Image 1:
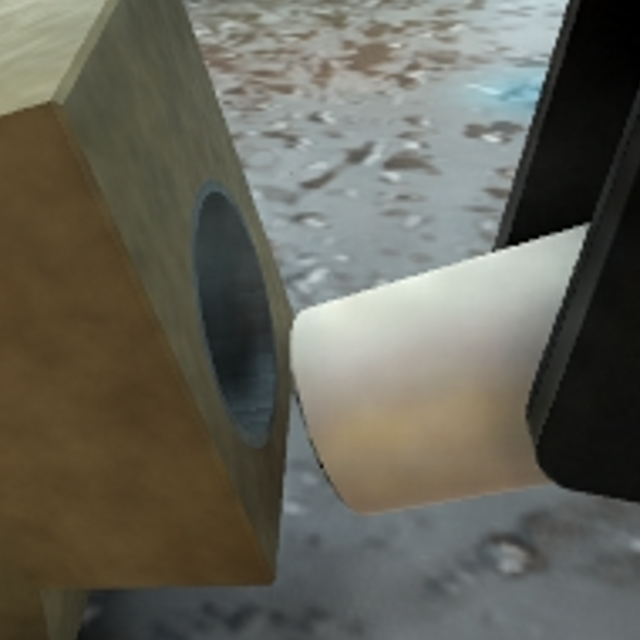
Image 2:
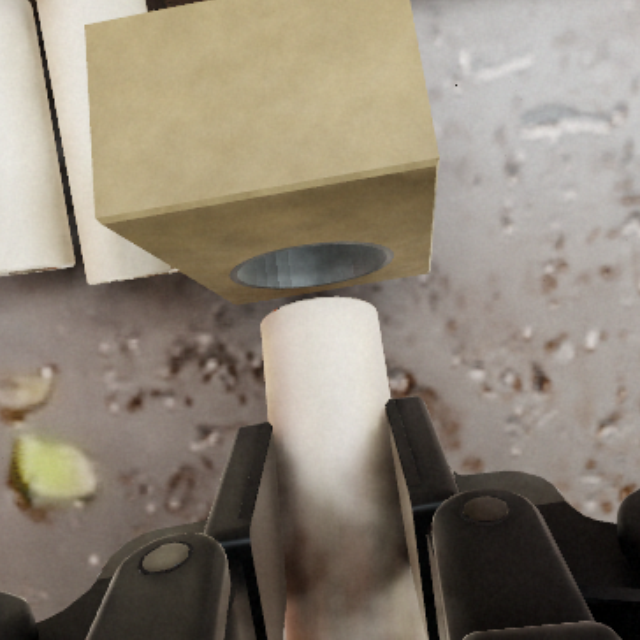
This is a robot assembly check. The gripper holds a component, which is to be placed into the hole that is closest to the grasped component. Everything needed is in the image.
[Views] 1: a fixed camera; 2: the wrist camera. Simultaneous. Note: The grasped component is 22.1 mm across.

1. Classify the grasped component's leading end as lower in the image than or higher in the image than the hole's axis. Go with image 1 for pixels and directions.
lower

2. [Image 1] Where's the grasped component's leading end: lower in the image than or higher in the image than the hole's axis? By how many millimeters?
lower, 11.5 mm

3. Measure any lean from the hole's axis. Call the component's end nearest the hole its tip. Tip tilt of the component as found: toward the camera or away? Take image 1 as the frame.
As found, the tip is tilted 6° away from the camera.

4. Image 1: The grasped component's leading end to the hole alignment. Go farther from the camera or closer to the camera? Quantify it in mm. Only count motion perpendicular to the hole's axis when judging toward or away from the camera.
closer, 7.3 mm

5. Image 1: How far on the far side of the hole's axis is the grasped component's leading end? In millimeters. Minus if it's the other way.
7.3

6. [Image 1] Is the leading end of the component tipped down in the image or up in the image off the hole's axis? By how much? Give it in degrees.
down, 7 degrees
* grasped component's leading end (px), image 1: (333, 410)
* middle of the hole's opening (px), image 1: (238, 311)
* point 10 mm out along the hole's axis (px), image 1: (337, 295)
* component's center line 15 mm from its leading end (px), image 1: (482, 375)
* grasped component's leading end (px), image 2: (319, 318)
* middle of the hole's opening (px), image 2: (313, 268)
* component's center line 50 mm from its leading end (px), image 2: (354, 610)
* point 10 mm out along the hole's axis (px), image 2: (320, 325)
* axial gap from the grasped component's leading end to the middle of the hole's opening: 6.3 mm
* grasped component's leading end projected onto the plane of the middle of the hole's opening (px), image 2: (314, 286)
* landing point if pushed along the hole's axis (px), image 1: (273, 416)
